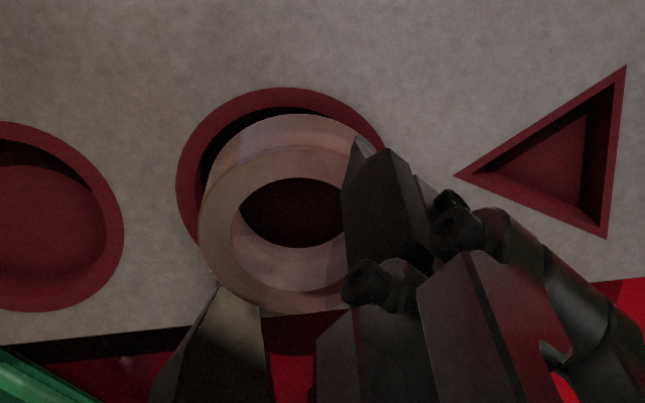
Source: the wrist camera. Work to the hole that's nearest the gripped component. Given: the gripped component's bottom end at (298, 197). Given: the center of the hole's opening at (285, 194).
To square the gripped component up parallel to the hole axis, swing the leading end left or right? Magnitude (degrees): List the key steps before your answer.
Leading end at (298, 197)
10 mm back along its center line: (298, 220)
If it were straight, that would be at (298, 217)
The difference has a component of 0.1 px right
At about 4.61 px/mm, that's 0.1 / 4.61 = 0.0 mm
Its rear end leans asin(0.0 / 10) = 0° that way
=> 0°
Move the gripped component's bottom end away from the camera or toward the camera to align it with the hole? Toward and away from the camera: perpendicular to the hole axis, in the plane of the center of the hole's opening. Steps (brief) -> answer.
Leading end at (298, 197), hole at (285, 194)
Gap along the axis ≈ 5.8 mm
Pushed straight in, it lands at (298, 187)
Its miss has a component of 7.0 px toward the camera
Scale that way ≈ 3.77 px/mm
Offset = 7.0 / 3.77 = 1.9 mm
=> Away
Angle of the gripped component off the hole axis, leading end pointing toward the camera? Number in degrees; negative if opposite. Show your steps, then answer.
If it were straight, the gripped component would be seen about 26° from end-on
It's seen about 30° from end-on
Its rear end leans 30 - 26 = 4° away from the camera, so its leading end points toward the camera
=> 4
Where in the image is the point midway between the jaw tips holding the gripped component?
(301, 207)
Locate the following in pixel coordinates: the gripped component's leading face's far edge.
(296, 270)
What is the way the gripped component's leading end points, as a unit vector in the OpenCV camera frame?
[-0.04, -0.51, 0.86]
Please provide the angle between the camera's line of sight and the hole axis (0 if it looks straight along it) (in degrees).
25°
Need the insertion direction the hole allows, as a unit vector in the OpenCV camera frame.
[-0.04, -0.44, 0.90]
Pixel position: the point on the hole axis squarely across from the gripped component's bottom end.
(285, 204)
